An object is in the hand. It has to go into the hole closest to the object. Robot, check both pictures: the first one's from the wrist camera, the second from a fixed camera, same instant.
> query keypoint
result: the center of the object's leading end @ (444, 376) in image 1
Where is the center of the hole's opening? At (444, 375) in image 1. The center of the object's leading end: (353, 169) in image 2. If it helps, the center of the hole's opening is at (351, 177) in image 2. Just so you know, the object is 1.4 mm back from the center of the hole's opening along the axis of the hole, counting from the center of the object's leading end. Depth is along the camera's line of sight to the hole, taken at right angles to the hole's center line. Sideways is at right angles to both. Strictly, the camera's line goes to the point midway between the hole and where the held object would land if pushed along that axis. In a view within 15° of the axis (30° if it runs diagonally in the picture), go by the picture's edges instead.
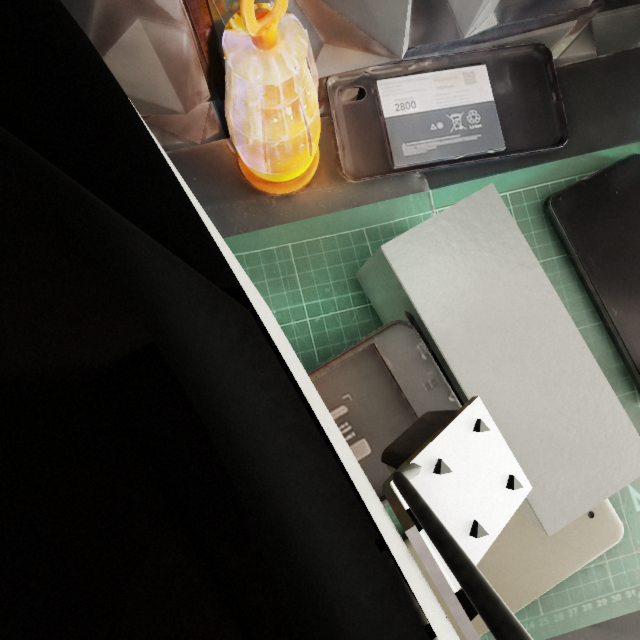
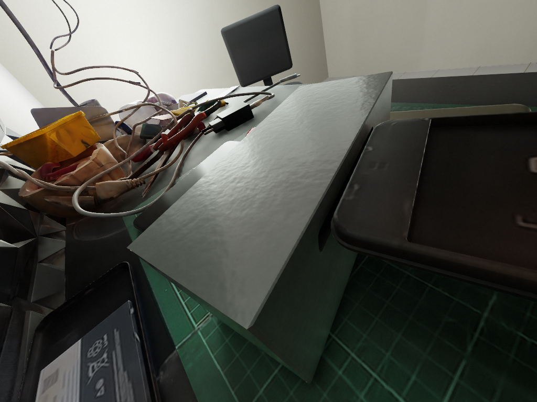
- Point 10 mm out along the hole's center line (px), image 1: (426, 386)
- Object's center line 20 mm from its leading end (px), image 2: (415, 173)
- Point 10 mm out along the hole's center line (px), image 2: (378, 180)
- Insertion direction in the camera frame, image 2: [-0.80, -0.17, 0.57]
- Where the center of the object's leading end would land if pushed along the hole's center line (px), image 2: (350, 169)
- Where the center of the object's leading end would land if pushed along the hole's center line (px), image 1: (447, 374)

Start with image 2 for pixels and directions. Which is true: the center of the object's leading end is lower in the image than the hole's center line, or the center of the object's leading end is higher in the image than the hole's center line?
Higher

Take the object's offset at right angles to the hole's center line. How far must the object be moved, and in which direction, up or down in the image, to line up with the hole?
3.1 mm down

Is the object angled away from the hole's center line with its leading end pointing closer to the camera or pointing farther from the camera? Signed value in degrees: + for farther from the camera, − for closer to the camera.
0

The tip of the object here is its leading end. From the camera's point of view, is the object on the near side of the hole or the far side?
The near side.

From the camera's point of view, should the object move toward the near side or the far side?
Toward the far side.

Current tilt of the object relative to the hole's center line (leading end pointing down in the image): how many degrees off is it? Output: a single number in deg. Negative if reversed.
1

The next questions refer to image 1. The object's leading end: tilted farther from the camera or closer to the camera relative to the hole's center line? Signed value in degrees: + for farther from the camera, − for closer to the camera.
0
